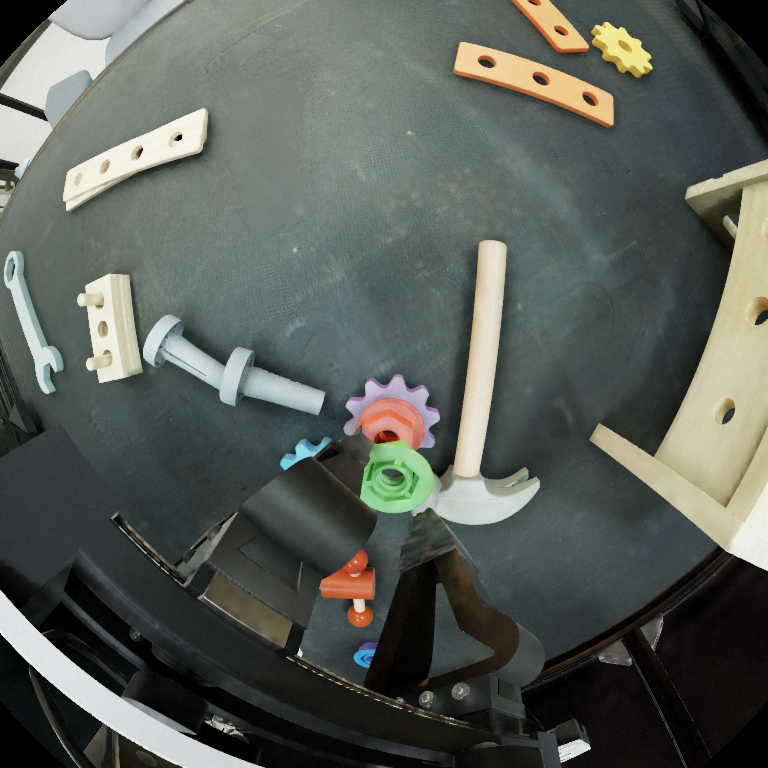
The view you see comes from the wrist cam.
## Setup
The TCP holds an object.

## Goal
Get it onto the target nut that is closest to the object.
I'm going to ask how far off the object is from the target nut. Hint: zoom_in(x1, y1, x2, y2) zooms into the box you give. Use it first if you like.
zoom_in(330, 390, 470, 530)
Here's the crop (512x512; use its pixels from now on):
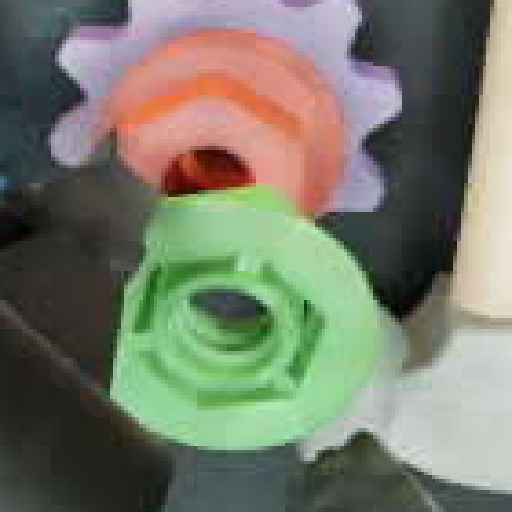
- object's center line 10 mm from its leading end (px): (226, 324)
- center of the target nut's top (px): (208, 192)
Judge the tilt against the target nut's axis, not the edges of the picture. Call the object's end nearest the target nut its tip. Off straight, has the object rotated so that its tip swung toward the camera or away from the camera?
Toward the camera
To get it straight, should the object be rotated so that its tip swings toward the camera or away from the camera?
Away from the camera
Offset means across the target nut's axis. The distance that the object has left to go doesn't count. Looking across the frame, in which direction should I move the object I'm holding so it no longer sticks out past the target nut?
To the left.
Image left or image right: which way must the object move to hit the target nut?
Image left
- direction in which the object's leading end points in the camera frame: [0.11, -0.33, 0.94]
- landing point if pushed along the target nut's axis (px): (237, 221)
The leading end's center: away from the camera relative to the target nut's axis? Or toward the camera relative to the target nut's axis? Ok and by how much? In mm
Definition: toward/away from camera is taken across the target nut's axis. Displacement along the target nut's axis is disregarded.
4 mm away
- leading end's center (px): (233, 277)
